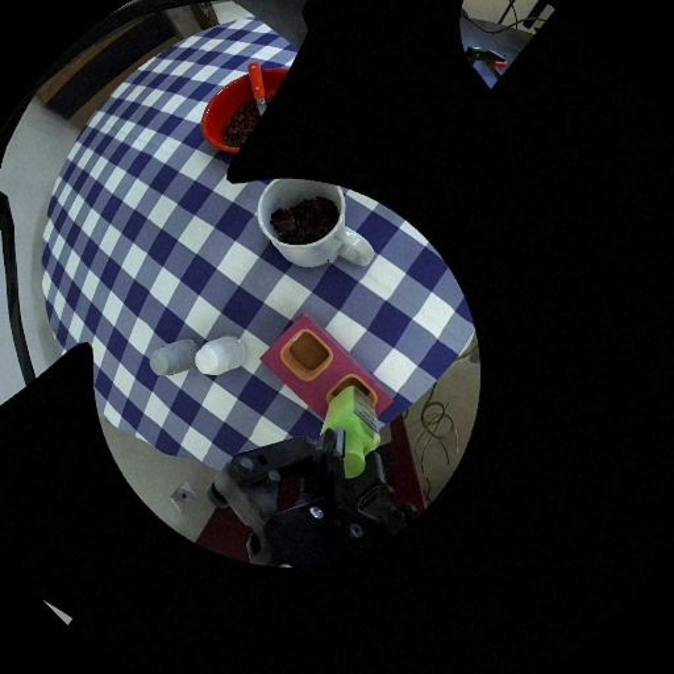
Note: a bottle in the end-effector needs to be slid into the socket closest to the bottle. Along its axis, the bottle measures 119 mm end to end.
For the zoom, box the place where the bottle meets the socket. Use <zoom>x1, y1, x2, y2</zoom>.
<zoom>250, 330, 420, 500</zoom>
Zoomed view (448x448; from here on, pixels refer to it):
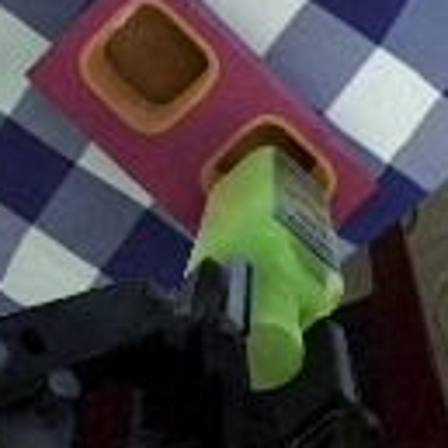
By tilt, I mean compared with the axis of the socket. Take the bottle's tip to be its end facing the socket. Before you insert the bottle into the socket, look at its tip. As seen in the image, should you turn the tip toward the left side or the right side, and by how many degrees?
The left side, 4 degrees
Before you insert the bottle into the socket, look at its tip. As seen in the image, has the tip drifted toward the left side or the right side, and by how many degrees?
The right side, 4 degrees
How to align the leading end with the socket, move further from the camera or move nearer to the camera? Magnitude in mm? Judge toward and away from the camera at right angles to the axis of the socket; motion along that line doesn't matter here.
nearer, 7 mm
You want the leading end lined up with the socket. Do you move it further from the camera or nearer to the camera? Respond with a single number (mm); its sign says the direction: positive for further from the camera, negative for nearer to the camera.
-7
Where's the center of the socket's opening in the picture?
(268, 180)
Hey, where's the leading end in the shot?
(267, 201)
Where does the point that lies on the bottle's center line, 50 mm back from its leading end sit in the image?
(265, 253)
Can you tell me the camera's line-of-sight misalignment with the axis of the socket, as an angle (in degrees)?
19°
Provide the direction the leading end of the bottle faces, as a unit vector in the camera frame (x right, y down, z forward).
[0.06, -0.11, 0.99]
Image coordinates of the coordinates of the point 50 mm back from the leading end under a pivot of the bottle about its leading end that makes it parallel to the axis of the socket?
(274, 251)
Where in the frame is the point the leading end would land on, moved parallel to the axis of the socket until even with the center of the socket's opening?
(267, 198)
